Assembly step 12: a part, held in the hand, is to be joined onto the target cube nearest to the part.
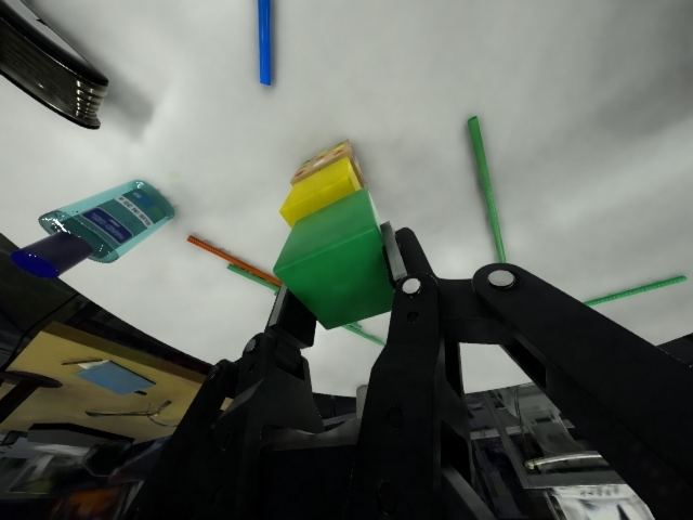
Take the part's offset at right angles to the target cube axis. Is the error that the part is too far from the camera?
Yes
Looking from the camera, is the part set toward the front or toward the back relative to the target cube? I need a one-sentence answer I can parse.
It is set toward the back.
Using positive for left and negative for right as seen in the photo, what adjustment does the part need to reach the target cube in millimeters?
+10.5 mm
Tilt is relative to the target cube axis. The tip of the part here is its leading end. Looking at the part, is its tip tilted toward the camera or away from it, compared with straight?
away
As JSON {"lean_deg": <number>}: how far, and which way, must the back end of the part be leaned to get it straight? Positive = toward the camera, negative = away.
{"lean_deg": -3}
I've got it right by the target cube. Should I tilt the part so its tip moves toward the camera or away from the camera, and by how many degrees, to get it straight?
Tip toward the camera, 3°
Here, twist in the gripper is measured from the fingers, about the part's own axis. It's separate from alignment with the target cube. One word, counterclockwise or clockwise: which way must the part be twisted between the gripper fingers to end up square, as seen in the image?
counterclockwise
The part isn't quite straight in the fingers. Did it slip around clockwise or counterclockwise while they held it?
It slipped around clockwise, 5 degrees.
